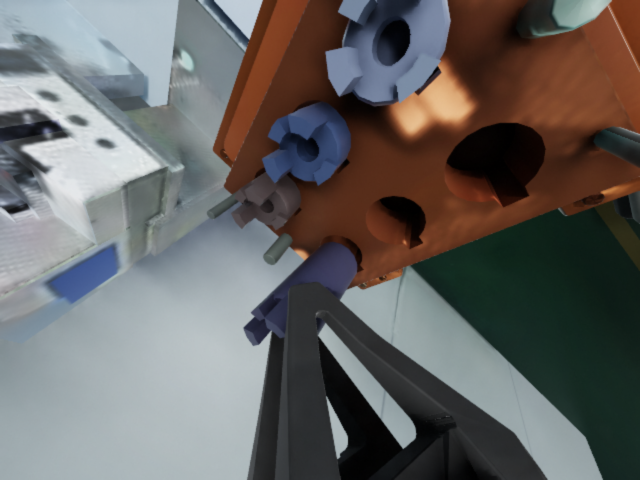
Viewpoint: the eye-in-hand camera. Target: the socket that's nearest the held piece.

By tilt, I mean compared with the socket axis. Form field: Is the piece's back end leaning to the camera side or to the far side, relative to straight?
The back end leans 7° to the camera side.

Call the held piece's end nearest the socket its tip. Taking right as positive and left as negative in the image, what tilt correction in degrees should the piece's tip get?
-9°

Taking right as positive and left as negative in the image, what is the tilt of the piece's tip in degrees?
9°

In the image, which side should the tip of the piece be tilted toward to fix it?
Left

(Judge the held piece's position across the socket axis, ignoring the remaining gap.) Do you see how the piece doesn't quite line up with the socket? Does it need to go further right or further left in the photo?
It needs to go further right.

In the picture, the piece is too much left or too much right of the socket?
Too much left

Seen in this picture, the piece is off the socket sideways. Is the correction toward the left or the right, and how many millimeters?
Toward the right, 2.1 mm
